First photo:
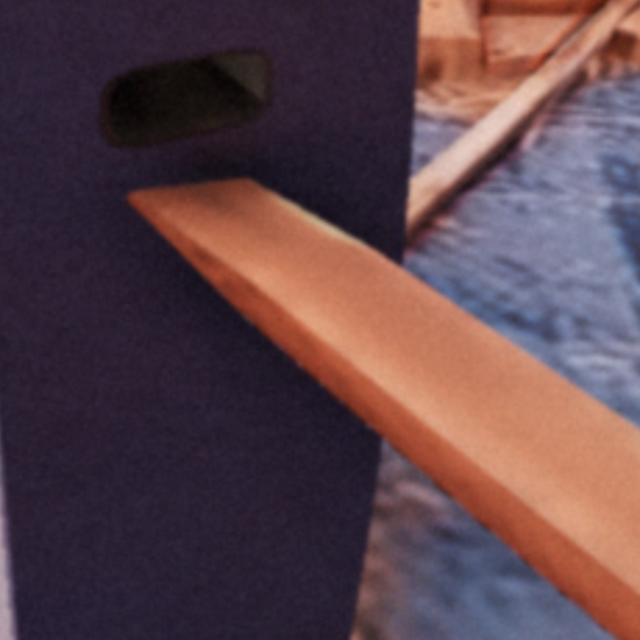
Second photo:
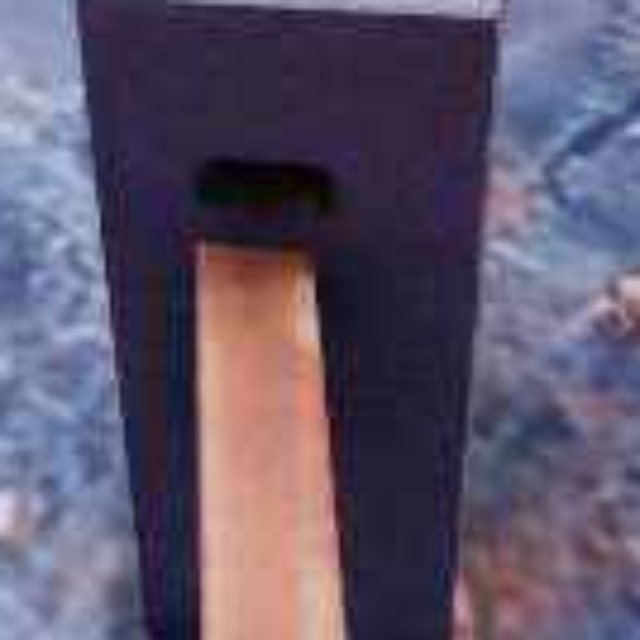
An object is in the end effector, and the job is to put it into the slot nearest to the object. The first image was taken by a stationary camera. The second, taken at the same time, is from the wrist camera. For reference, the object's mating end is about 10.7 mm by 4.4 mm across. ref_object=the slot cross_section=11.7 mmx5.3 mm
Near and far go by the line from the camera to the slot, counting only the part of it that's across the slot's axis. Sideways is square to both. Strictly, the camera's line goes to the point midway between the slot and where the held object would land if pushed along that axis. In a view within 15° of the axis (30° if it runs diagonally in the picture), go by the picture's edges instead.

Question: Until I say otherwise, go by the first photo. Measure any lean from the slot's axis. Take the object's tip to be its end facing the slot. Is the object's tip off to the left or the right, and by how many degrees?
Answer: The left, 6°

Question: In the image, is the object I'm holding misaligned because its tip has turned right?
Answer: No

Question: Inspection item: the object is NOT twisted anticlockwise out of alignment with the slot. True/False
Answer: True

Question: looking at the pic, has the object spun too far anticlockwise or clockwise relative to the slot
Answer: clockwise

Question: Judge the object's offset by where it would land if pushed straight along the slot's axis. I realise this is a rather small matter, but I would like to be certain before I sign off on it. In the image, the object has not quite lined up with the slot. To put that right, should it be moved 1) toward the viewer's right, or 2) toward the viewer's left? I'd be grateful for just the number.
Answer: 1

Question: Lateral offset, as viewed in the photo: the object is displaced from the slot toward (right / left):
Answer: Left

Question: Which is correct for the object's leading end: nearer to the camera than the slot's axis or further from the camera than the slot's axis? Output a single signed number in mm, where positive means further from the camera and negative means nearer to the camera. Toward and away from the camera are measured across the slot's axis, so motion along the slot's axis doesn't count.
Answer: 4.2

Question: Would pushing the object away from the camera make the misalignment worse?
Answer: Yes

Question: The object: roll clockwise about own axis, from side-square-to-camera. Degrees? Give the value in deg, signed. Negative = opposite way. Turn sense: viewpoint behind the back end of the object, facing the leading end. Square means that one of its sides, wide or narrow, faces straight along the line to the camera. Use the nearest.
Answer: -36

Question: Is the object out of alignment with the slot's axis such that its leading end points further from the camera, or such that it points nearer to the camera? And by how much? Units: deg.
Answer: Nearer, 8°

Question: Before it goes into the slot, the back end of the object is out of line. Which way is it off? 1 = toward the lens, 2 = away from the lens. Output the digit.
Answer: 2
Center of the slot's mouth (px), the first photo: [188, 98]
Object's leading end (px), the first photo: [190, 189]
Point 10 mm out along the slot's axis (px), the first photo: [251, 157]
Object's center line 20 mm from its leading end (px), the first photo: [375, 337]
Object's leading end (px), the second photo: [253, 251]
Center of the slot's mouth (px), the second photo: [263, 186]
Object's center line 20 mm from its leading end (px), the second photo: [259, 417]
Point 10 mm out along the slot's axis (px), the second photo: [247, 260]
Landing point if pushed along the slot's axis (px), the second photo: [257, 236]
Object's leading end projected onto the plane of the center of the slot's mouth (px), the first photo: [179, 176]
